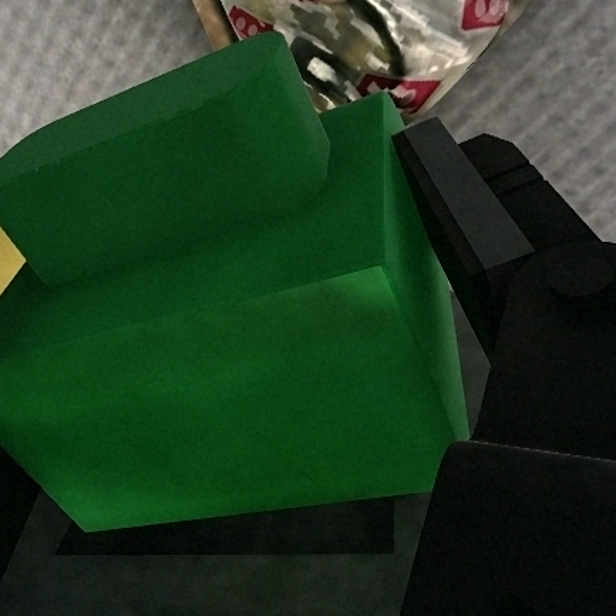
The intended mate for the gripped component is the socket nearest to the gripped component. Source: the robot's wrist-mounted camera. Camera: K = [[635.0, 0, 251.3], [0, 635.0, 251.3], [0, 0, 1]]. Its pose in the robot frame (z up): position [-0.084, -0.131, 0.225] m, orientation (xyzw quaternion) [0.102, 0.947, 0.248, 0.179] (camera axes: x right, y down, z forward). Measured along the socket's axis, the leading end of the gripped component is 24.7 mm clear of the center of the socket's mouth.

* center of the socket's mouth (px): [245, 427]
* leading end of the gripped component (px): [281, 363]
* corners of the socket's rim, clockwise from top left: [158, 353], [396, 325], [393, 553], [54, 555]
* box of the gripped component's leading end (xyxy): [83, 225, 477, 532]
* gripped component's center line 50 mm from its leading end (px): [144, 129]
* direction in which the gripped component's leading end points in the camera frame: [0.42, 0.77, 0.48]
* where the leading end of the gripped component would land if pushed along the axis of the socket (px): [313, 458]
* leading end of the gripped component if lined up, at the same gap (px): [210, 339]
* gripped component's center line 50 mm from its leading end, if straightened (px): [193, 103]

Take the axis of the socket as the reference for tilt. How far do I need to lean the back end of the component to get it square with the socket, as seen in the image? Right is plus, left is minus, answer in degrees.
9°

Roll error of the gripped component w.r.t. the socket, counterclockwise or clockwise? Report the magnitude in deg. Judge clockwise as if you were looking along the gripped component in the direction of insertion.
0°

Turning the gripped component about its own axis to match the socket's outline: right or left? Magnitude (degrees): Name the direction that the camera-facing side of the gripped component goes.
0°

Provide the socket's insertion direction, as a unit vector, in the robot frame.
[0.00, 1.00, 0.00]

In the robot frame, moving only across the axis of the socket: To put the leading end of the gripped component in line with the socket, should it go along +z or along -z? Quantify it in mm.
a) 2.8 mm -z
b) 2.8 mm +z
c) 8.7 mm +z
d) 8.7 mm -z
d

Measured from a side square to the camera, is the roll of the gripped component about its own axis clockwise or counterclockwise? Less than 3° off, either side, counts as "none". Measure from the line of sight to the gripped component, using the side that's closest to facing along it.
clockwise

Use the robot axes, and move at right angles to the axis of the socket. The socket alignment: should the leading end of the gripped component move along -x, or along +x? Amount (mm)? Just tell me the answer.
+x, 17.9 mm

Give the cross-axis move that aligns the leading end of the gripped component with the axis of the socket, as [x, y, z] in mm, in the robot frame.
[17.9, 0.0, -8.7]

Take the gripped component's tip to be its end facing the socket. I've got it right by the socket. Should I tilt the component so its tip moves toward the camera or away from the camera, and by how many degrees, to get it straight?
Tip toward the camera, 3°

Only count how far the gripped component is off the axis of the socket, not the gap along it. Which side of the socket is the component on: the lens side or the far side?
the lens side

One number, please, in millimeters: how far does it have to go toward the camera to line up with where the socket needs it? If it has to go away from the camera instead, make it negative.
-16.4 mm

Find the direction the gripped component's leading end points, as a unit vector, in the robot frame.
[-0.12, 0.99, -0.12]
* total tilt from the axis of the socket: 10°
